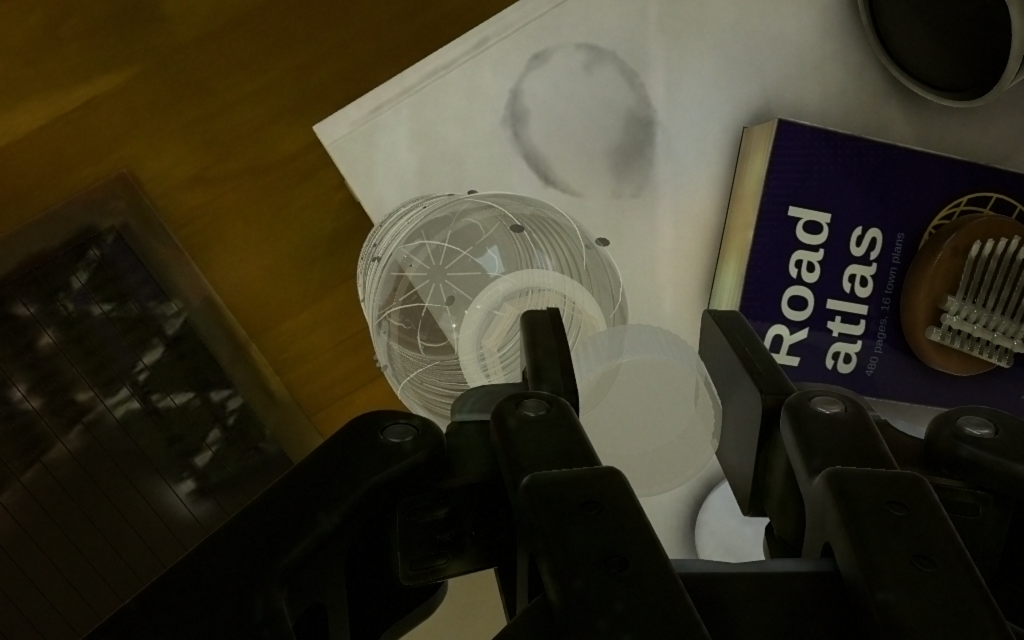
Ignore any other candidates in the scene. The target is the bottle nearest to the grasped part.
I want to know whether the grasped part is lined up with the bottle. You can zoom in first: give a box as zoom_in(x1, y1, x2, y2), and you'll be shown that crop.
zoom_in(410, 140, 820, 550)
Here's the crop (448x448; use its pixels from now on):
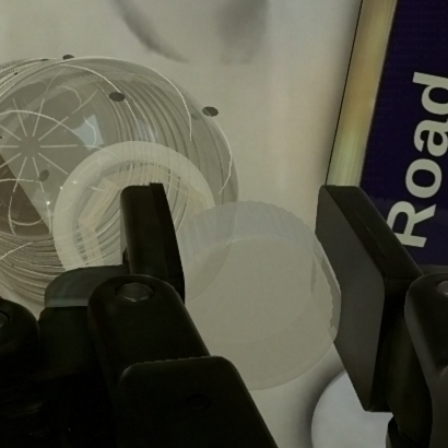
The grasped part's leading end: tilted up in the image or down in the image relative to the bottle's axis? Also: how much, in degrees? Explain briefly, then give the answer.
Leading end at [241, 278]
10 mm back along its center line: [250, 306]
If it were straight, that would be at [261, 291]
The difference has a component of 15.1 px down in the image
At about 6.06 px/mm, that's 15.1 / 6.06 = 2.5 mm
Its tail end leans asin(2.5 / 10) = 14° that way, so its leading end points up in the image
Answer: up, 14°
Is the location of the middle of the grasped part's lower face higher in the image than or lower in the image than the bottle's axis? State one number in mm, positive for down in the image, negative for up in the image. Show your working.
Leading end at [241, 278], bottle at [152, 236]
Gap along the axis ≈ 11.4 mm
Pushed straight on, it lands at [220, 265]
Its miss has a component of 31.4 px down in the image
Scale that way ≈ 5.45 px/mm
Offset = 31.4 / 5.45 = 5.8 mm
Answer: 5.8
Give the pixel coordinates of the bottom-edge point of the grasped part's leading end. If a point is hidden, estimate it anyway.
[236, 352]
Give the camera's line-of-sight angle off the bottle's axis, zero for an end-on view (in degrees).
17°
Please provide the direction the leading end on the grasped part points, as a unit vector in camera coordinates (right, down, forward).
[-0.02, -0.38, 0.92]
